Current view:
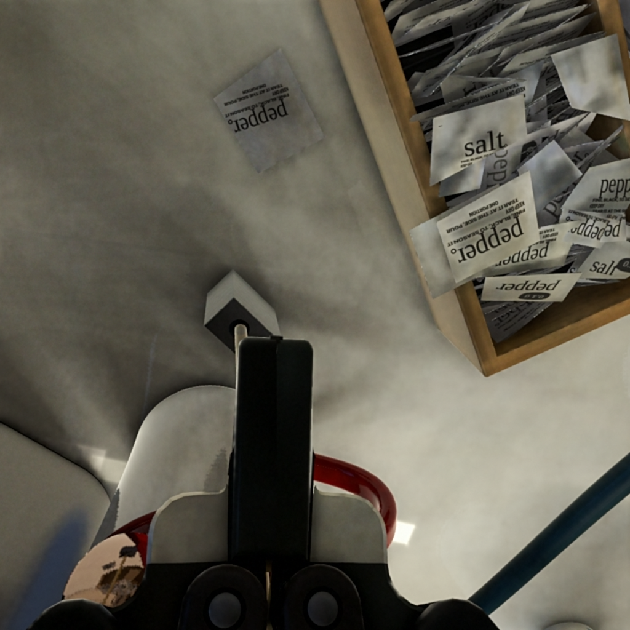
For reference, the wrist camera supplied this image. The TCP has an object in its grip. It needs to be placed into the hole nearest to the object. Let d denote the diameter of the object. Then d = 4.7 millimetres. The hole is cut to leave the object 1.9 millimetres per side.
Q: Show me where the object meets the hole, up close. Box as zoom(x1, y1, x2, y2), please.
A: zoom(180, 260, 280, 360)
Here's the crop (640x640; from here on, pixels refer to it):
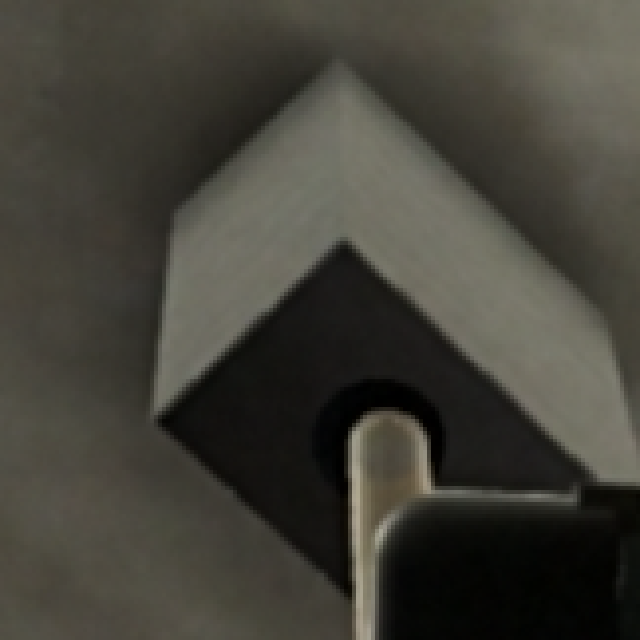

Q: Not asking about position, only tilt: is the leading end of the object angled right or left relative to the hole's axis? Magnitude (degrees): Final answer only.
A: 0°

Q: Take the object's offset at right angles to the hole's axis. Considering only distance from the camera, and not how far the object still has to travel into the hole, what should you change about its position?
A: Move it farther from the camera

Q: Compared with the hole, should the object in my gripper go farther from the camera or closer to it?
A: It should go farther from the camera.
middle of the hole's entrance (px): [378, 442]
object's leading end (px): [387, 441]
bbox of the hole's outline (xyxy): [311, 379, 445, 504]
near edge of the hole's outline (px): [374, 378]
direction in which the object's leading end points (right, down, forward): [-0.14, -0.33, 0.94]
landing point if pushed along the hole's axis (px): [385, 414]
